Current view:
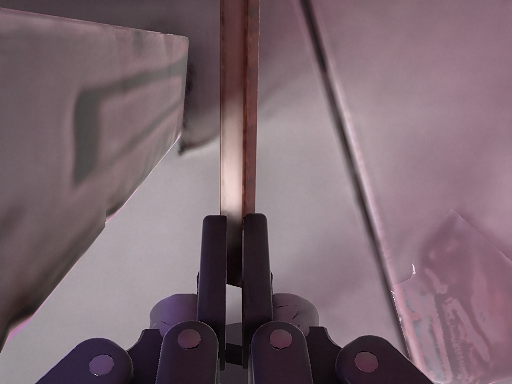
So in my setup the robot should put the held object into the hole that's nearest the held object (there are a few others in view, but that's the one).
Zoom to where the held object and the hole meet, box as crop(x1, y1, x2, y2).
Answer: crop(40, 114, 310, 384)
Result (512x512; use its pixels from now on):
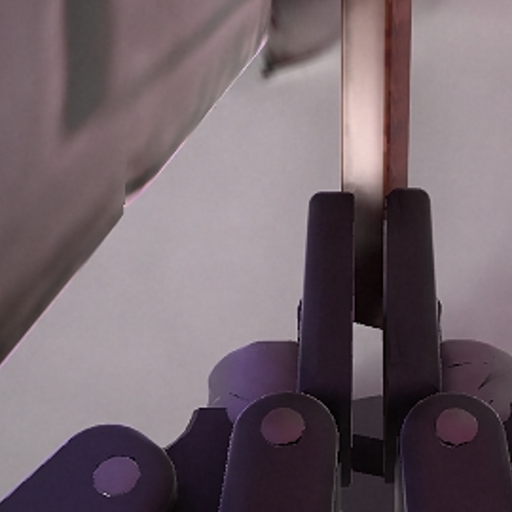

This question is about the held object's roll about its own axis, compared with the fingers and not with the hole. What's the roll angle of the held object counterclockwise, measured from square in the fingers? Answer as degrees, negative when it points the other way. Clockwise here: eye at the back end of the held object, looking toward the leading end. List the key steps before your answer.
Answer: Across its leading end, its midline runs from (351, 309) to (396, 320)
Square in the fingers, that would run from (348, 315) to (398, 315)
So it's rolled about 27° clockwise
Answer: -27

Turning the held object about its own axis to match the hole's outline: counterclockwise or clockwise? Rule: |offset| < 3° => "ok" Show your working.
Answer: Across its leading end, its midline runs from (351, 309) to (396, 320)
Matched to the hole, that would run from (348, 314) to (398, 316)
So it's rolled about 22° clockwise
Answer: counterclockwise

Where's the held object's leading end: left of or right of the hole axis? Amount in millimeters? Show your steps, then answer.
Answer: Leading end at (373, 315), hole at (373, 456)
Gap along the axis ≈ 32.7 mm
Pushed straight in, it lands at (334, 461)
Its miss has a component of 35.7 px left
Scale that way ≈ 5.82 px/mm
Offset = 35.7 / 5.82 = 6.1 mm
Answer: left, 6.1 mm

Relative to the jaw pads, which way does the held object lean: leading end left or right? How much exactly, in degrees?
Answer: 0°

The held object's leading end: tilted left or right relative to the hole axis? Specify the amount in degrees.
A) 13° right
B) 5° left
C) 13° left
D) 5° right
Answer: A

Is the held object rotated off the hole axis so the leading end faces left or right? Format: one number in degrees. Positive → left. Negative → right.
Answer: -13

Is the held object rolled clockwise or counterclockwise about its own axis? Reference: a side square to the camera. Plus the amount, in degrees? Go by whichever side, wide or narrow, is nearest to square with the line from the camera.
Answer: clockwise, 26°

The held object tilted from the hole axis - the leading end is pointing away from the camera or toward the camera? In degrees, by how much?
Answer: toward, 8°

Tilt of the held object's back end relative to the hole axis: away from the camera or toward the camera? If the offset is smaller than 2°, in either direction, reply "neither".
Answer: away

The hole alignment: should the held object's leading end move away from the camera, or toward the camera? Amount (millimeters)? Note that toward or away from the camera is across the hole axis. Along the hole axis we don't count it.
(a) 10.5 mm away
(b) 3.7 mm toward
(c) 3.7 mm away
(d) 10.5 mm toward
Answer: c
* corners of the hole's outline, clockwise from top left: (351, 433), (399, 443), (395, 480), (346, 469)
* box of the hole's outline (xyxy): [346, 433, 399, 480]
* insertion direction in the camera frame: [-0.22, 0.84, 0.50]
